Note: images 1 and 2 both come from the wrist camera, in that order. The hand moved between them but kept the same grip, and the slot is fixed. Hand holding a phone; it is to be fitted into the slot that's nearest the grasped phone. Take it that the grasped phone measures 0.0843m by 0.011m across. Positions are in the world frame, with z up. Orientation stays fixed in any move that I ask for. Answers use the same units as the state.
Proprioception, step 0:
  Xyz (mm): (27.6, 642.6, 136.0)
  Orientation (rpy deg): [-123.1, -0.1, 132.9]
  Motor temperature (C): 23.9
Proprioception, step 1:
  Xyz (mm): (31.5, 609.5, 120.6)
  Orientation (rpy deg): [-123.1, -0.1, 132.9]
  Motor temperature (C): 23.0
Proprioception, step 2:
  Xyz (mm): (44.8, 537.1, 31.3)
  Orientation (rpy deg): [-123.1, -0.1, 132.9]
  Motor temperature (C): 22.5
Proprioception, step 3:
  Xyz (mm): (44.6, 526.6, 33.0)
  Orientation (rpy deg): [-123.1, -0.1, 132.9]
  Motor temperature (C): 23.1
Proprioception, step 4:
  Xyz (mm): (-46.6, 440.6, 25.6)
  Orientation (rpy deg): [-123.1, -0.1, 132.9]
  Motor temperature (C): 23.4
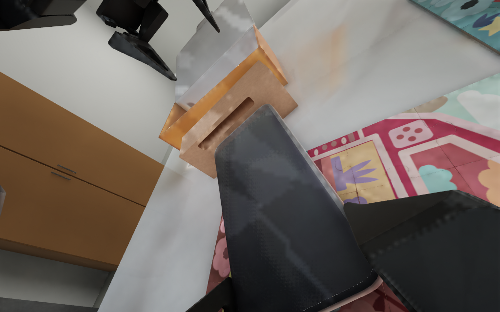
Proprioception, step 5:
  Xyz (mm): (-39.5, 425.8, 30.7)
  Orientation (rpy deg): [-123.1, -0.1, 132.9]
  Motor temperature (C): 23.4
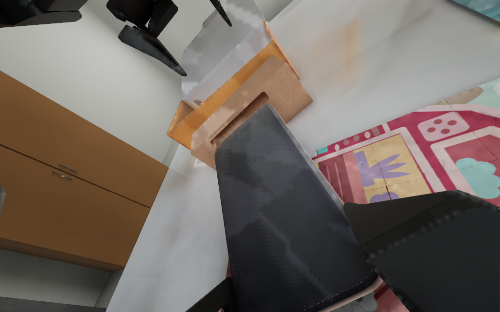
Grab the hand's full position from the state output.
(-39.5, 425.8, 30.7)
